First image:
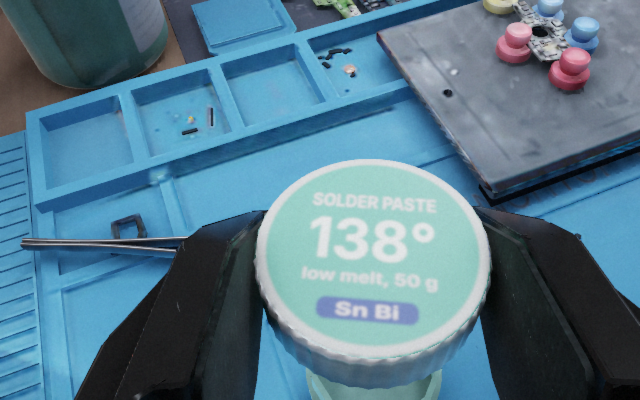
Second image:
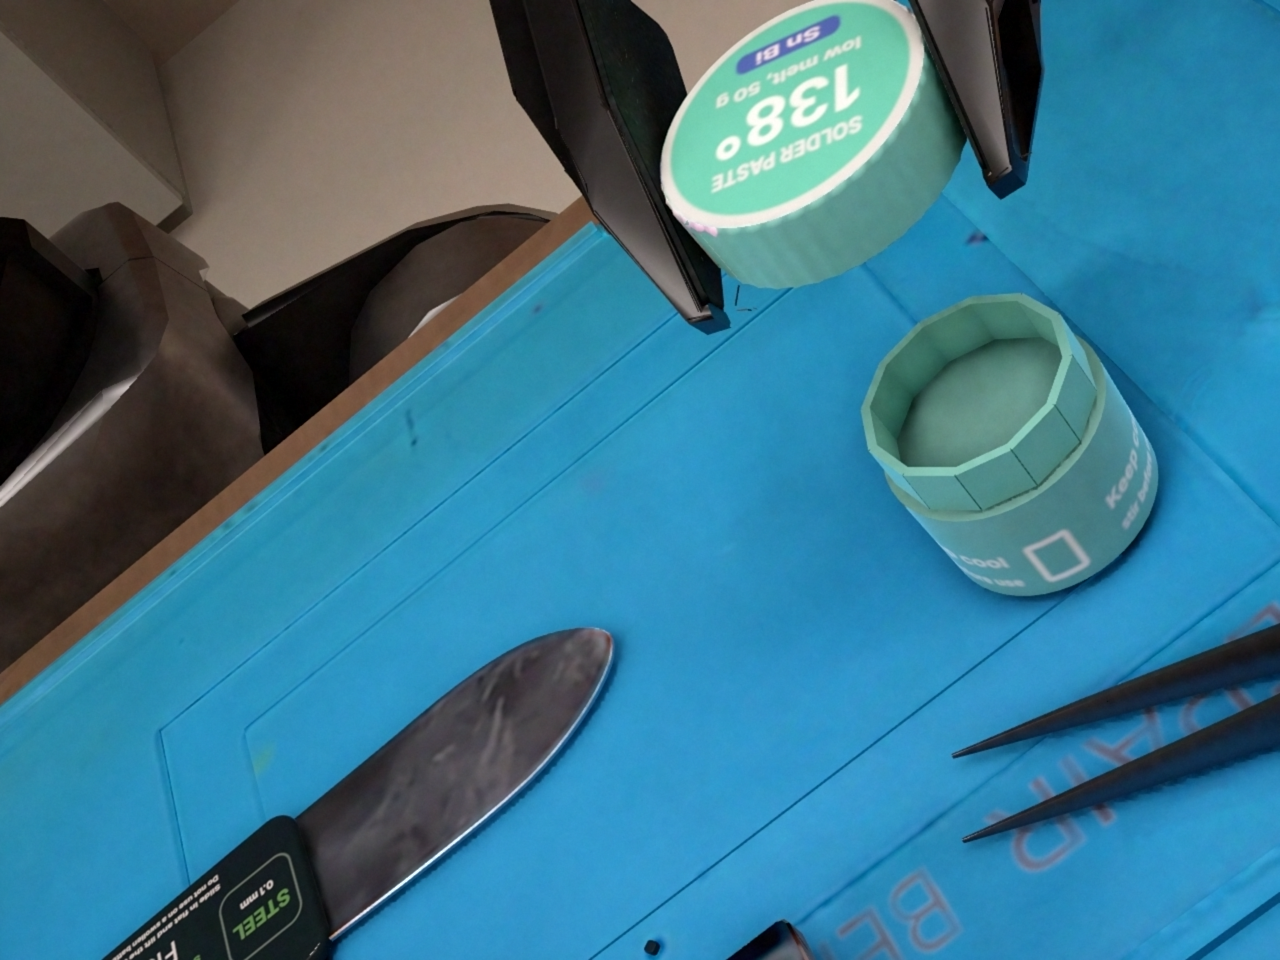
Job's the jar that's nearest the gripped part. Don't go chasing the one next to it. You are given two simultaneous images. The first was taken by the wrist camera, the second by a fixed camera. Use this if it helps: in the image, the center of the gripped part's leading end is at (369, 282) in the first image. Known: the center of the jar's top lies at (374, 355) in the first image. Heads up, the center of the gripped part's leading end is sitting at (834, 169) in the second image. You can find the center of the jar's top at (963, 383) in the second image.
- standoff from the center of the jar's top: 42.1 mm
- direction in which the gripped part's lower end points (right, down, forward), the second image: [0.54, 0.53, 0.65]
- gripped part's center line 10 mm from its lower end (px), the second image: (795, 118)

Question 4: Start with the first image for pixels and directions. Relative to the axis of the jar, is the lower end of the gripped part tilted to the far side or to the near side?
near side

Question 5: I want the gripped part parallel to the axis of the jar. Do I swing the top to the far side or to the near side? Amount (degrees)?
near side, 2°
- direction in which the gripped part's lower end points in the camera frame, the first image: [0.04, 0.61, 0.79]
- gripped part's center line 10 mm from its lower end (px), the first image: (370, 252)
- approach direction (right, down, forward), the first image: [0.05, 0.58, 0.81]

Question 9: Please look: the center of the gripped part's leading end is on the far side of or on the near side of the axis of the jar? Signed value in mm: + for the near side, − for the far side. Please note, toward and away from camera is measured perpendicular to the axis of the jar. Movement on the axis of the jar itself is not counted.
1.7
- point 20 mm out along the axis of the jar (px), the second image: (897, 294)
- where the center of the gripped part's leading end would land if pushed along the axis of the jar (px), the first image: (364, 360)
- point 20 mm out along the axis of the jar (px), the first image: (377, 322)
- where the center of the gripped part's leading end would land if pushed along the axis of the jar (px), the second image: (978, 368)
